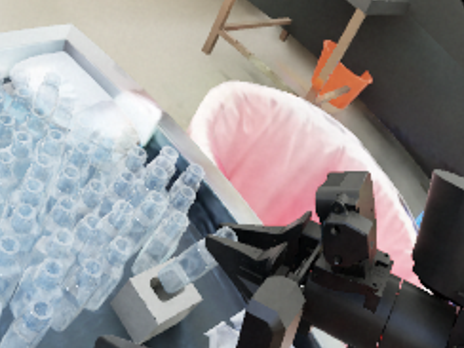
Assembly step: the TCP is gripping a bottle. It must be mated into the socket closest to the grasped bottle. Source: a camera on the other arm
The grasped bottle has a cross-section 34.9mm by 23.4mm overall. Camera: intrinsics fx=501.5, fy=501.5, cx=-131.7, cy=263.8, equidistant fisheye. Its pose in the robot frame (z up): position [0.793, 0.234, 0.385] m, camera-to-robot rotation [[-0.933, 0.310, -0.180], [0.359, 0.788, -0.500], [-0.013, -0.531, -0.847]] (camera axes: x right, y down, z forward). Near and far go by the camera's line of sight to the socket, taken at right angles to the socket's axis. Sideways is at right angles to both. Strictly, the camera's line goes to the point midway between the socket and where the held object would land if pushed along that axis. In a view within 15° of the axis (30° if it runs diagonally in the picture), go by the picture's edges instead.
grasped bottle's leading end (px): (173, 278)
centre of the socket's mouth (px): (167, 285)
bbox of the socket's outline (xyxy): [149, 270, 184, 301]
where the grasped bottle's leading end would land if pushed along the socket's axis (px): (170, 281)
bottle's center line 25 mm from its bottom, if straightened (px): (186, 263)
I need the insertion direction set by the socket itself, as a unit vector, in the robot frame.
[0.00, 0.00, -1.00]
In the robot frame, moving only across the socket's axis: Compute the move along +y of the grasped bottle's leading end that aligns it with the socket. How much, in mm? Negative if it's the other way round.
+2
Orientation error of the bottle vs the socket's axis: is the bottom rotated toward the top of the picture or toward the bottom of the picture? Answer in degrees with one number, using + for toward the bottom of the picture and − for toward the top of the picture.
-9
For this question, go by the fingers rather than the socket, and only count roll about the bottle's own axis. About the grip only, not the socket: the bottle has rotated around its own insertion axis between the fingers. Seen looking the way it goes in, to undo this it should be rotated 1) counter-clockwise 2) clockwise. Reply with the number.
1
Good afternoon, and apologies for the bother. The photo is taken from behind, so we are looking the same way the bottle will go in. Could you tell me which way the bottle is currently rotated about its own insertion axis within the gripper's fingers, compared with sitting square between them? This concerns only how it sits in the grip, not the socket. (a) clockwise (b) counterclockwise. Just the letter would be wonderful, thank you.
a
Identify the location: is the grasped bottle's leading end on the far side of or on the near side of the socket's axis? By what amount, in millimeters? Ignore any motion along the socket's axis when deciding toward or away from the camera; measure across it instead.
Can't tell exactly from this view: somewhere between 4 mm to the far side and 14 mm to the far side. A closer look or another angle would help.
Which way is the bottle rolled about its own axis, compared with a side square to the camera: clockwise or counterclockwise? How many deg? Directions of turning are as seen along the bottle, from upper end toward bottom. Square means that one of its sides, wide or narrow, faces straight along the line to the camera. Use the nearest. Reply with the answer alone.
5 degrees clockwise
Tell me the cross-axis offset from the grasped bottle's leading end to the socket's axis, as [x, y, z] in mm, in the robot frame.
[5.5, 2.2, 0.0]
